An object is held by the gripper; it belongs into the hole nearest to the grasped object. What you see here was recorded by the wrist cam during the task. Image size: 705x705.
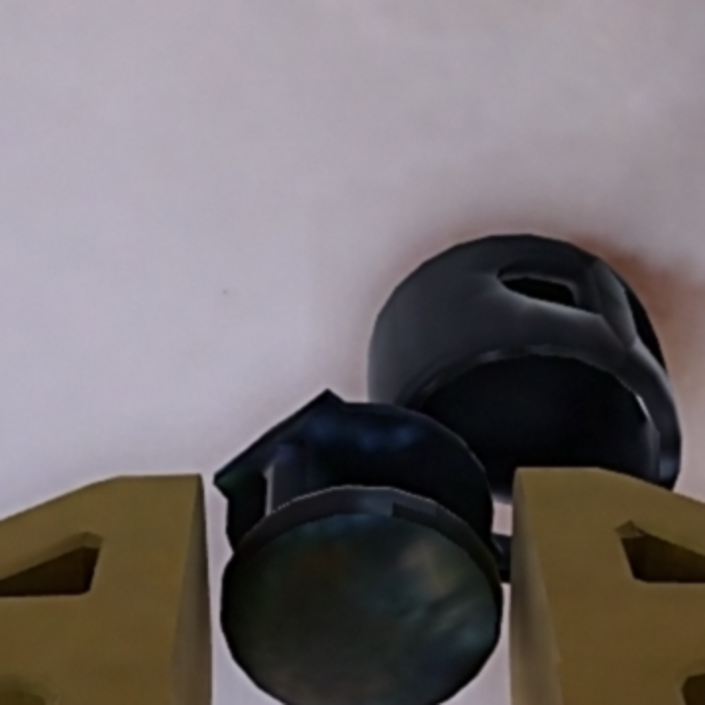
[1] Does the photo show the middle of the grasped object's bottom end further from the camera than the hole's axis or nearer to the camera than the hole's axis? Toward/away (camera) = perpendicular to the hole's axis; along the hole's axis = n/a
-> nearer
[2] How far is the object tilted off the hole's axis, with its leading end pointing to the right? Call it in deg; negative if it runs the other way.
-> 1
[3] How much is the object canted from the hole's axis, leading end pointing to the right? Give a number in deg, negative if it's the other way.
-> 1
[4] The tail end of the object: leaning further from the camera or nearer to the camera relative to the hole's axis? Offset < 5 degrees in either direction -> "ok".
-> ok
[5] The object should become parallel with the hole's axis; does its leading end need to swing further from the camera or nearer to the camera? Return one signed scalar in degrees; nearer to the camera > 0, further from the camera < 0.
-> -1
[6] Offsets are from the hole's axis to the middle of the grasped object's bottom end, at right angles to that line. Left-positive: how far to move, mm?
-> -9 mm
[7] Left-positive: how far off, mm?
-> 9 mm
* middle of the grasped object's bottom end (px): (359, 508)
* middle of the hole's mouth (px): (530, 465)
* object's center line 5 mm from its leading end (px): (360, 580)
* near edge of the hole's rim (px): (519, 357)
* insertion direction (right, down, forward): [-0.01, -0.35, 0.94]
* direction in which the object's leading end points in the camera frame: [0.00, -0.38, 0.93]
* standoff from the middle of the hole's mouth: 5 mm
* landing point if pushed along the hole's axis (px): (355, 444)
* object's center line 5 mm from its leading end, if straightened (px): (362, 578)
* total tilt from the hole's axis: 2 degrees
